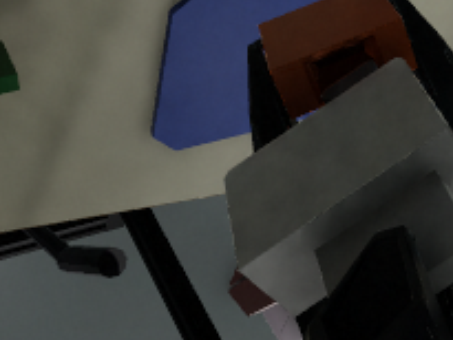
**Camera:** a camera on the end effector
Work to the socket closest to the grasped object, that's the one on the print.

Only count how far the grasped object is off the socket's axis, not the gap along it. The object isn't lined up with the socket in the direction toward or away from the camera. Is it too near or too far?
Too far
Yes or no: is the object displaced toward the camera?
No
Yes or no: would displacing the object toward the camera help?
Yes
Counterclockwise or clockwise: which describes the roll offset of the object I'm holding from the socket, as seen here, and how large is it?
Counterclockwise, 14°.
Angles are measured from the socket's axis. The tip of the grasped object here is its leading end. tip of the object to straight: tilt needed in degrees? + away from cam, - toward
+6°
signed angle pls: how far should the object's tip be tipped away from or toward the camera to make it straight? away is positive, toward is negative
+6°
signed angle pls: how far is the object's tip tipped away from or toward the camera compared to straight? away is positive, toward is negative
-6°
